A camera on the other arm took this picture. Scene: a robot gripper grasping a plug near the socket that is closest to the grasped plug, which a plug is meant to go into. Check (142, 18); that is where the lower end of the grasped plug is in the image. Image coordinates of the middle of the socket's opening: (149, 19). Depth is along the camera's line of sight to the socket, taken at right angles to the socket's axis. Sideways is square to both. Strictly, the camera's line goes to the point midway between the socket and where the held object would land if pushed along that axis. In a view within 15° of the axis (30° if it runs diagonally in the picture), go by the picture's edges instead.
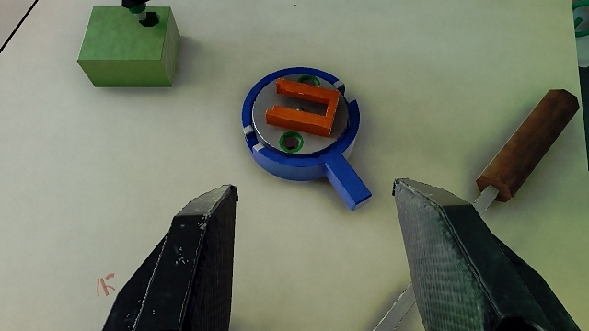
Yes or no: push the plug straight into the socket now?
No. Tilt the plug's top 3 degrees right, pivoting on its lower end. Move the plug 3.8 mm right. Then guide it straight in.

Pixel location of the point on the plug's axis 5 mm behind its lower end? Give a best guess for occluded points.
(139, 12)

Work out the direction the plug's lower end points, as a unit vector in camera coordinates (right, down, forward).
[0.03, 0.41, 0.91]

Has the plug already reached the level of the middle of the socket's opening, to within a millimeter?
No

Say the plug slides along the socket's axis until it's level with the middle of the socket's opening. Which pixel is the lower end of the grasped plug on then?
(144, 21)
